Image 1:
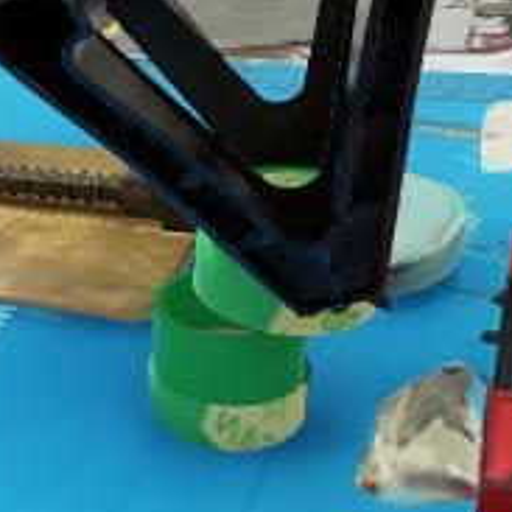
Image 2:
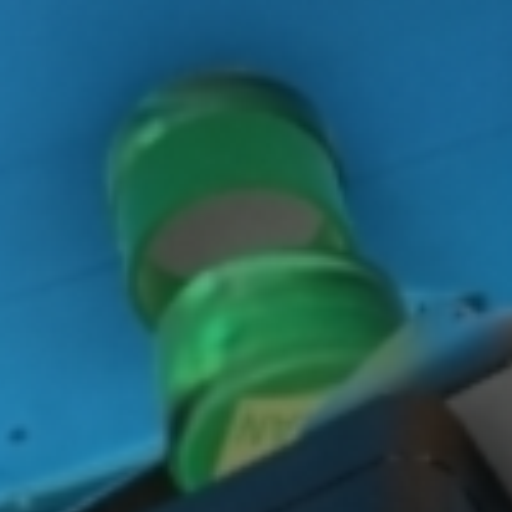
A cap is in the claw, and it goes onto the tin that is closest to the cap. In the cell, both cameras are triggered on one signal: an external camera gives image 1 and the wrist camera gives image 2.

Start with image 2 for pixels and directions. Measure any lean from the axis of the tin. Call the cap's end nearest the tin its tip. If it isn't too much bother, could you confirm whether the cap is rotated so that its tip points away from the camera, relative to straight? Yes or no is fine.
No

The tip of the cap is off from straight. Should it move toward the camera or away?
away

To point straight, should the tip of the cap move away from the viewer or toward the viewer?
away

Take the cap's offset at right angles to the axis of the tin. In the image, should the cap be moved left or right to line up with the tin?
Left

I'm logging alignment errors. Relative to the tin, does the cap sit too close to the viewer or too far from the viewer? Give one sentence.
It sits too far from the viewer.
